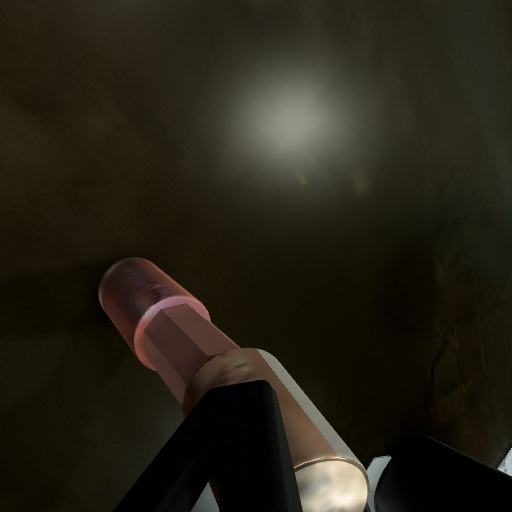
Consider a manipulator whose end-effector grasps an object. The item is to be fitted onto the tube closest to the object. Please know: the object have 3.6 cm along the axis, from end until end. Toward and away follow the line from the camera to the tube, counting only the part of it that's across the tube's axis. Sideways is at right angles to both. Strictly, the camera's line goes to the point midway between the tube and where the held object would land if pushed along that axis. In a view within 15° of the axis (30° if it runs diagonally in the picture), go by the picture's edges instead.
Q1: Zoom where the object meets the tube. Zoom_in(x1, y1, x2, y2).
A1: zoom_in(120, 300, 310, 490)
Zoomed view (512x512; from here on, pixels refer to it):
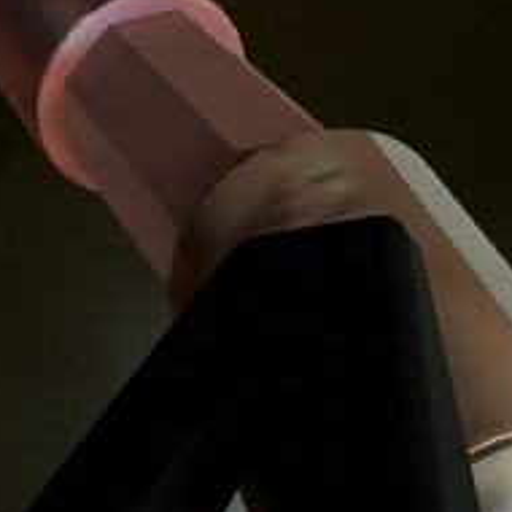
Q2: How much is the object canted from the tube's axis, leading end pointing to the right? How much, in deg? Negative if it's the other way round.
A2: 9
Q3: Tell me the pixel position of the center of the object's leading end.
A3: x=309, y=254
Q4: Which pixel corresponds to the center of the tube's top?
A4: x=281, y=235
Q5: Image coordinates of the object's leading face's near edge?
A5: x=228, y=167
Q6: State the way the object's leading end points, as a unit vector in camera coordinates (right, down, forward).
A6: [-0.39, -0.34, 0.86]
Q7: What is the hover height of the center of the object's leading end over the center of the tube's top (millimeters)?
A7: 4.4
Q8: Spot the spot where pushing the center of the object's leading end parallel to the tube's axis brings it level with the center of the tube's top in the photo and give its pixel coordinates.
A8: x=286, y=230
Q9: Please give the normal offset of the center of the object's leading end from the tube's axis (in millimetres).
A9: 0.7
